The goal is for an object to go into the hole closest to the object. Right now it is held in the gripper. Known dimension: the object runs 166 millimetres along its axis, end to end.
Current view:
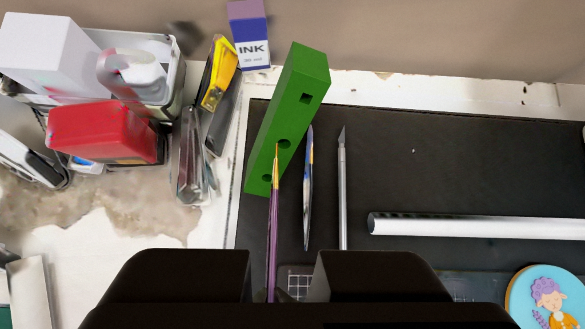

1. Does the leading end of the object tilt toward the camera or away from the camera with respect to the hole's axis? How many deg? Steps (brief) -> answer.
Leading end at (277, 143)
50 mm back along its center line: (274, 208)
If it were straight, that would be at (273, 199)
The difference has a component of 11.2 px away from the camera
At about 0.93 px/mm, that's 11.2 / 0.93 = 12.0 mm
Its rear end leans asin(12.0 / 50) = 14° that way, so its leading end points toward the camera
=> 14° toward

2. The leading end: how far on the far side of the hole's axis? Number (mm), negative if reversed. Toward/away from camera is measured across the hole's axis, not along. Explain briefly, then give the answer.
Leading end at (277, 143), hole at (284, 143)
Gap along the axis ≈ 11.5 mm
Pushed straight in, it lands at (277, 133)
Its miss has a component of 10.2 px toward the camera
Scale that way ≈ 0.97 px/mm
Offset = 10.2 / 0.97 = 10.5 mm
=> -10.5

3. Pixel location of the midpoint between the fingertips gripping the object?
(269, 293)

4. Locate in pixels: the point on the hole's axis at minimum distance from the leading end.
(283, 154)
